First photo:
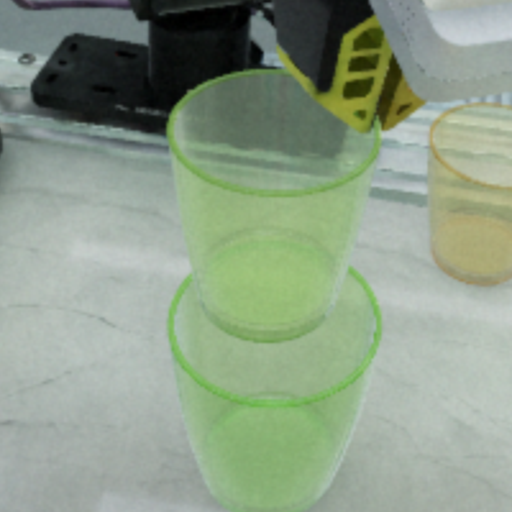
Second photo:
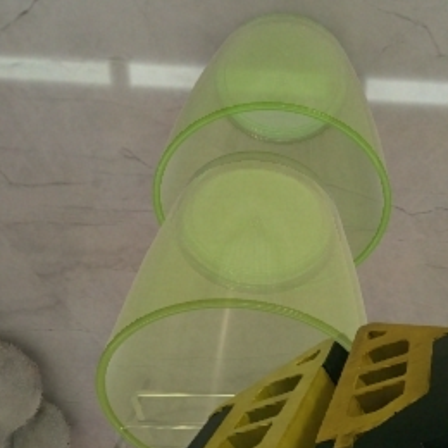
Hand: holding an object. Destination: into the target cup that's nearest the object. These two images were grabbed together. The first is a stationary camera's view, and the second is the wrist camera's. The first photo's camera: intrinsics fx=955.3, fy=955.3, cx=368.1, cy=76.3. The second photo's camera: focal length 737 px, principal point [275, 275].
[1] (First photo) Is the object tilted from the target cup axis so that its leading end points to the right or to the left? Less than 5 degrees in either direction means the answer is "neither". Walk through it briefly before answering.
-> Leading end at [268, 291]
50 mm back along its center line: [272, 191]
If it were straight, that would be at [272, 193]
The difference has a component of 0.5 px to the right
At about 2.8 px/mm, that's 0.5 / 2.8 = 0.2 mm
Its rear end leans asin(0.2 / 50) = 0° that way
Answer: neither
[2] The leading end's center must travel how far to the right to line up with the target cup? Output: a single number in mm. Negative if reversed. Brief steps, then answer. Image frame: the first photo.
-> Leading end at [268, 291], target cup at [276, 315]
Gap along the axis ≈ 8.7 mm
Pushed straight in, it lands at [267, 307]
Its miss has a component of 9.3 px to the left
Scale that way ≈ 2.57 px/mm
Offset = 9.3 / 2.57 = 3.6 mm
Answer: 3.6
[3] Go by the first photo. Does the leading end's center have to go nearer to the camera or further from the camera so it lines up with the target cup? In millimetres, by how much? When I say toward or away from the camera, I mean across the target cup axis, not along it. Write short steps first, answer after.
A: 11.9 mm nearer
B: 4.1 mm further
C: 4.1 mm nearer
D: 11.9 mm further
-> The first photo: leading end at [268, 291], target cup at [276, 315]
The second photo: leading end at [257, 216], target cup at [271, 209]
Let g be the gap along the axis, d the offset away from the first photo's camera, and s the offset to the right in the first photo
s ≈ -3.6 mm
In the first photo it looks 8.9 mm out along the axis: 0.67 g + 0.74 d + 0.01 s = 8.9
In the second photo it looks 2.9 mm out along the axis: 0.63 g - 0.77 d - 0.15 s = 2.9
Solving: g = 8.8 mm, d = 4.1 mm
Answer: C
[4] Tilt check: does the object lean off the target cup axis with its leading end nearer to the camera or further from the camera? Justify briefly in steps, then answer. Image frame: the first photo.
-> Leading end at [268, 291]
50 mm back along its center line: [272, 191]
If it were straight, that would be at [272, 193]
The difference has a component of 2.5 px further from the camera
At about 1.84 px/mm, that's 2.5 / 1.84 = 1.4 mm
Its rear end leans asin(1.4 / 50) = 2° that way, so its leading end points nearer to the camera
Answer: Nearer
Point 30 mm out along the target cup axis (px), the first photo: [279, 260]
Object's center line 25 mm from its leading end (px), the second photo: [252, 265]
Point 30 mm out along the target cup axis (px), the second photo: [266, 267]
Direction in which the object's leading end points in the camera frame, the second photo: [0.05, -0.67, 0.74]
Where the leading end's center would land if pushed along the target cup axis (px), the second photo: [259, 200]
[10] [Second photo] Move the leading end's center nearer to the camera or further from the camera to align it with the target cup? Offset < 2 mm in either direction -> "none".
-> Further
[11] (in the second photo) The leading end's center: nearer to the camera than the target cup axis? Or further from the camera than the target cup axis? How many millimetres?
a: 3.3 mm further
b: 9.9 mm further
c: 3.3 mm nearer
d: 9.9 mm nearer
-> c
